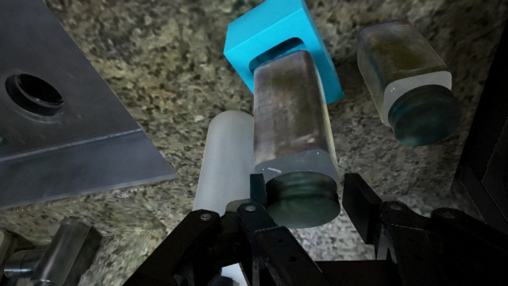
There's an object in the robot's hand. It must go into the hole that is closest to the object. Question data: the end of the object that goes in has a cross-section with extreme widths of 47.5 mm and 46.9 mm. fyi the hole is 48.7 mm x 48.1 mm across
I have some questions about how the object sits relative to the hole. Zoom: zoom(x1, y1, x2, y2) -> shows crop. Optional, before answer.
zoom(180, 0, 430, 250)
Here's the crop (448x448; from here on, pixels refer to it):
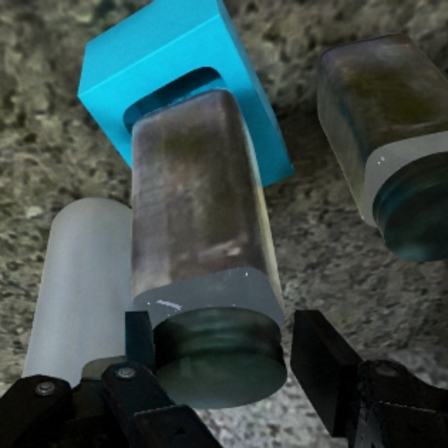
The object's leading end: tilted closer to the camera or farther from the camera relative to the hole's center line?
Closer
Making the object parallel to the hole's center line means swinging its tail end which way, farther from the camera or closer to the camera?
Closer
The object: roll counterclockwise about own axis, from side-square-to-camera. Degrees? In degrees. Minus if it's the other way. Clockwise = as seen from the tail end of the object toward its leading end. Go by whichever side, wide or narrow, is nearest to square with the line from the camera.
14
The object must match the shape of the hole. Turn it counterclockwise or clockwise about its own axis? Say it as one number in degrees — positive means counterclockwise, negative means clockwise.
6
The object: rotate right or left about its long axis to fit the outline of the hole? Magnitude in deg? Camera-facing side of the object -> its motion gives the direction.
Left, 6°
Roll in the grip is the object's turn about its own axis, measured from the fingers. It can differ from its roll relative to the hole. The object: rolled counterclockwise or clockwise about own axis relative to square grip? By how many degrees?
Counterclockwise, 26°
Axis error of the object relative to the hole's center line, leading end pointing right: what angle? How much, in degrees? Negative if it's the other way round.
0
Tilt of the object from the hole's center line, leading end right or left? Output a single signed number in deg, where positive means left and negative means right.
0
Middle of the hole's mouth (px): (187, 128)
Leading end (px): (194, 138)
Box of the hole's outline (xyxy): [114, 58, 256, 186]
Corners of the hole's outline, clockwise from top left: (114, 112), (213, 58), (256, 143), (165, 186)
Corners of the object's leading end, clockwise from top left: (126, 119), (228, 79), (256, 155), (166, 186)
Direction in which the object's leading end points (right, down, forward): [-0.02, -0.80, 0.60]
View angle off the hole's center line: 32°
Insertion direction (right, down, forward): [0.01, -0.72, 0.70]
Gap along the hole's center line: 8 mm
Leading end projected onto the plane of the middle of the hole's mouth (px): (193, 128)
